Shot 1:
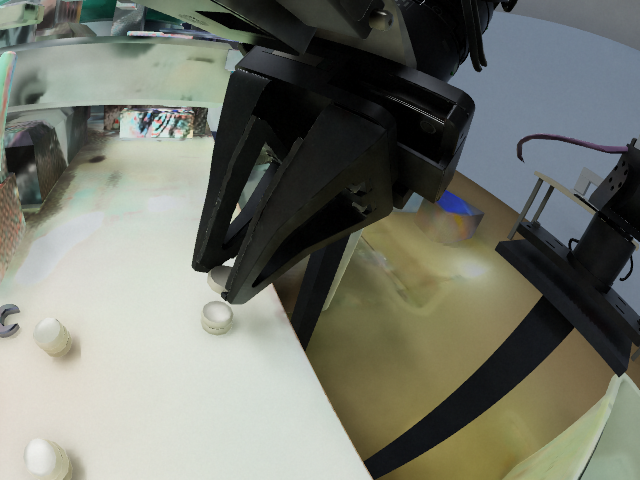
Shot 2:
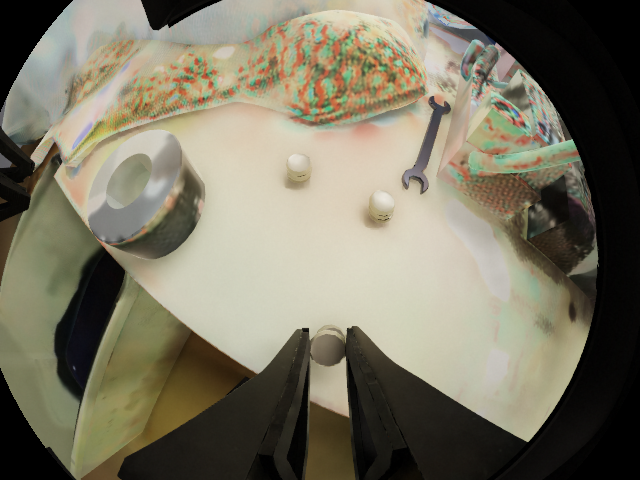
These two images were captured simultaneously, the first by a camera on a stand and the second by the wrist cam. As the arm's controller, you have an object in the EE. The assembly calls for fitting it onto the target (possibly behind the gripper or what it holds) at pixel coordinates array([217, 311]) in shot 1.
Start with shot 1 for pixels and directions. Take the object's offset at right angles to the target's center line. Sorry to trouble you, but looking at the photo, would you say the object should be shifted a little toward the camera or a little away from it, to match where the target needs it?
away

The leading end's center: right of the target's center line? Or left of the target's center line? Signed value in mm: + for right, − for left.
+2.8

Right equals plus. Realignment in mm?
-2.8 mm

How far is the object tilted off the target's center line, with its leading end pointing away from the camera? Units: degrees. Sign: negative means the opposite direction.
-2

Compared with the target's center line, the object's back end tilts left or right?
right

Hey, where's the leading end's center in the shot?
(224, 283)

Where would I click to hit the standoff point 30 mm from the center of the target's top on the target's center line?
(219, 263)

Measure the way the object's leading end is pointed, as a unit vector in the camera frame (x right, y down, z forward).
[-0.37, 0.81, 0.46]

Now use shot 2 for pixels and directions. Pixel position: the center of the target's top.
(331, 341)

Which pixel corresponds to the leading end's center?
(327, 347)

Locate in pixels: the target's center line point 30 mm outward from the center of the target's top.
(339, 349)

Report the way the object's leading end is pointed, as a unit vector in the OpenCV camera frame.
[0.02, 0.19, 0.98]

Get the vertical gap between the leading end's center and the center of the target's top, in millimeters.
21.4

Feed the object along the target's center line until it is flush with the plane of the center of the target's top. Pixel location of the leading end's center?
(324, 341)

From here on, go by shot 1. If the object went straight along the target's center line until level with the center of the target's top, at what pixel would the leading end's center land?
(222, 316)
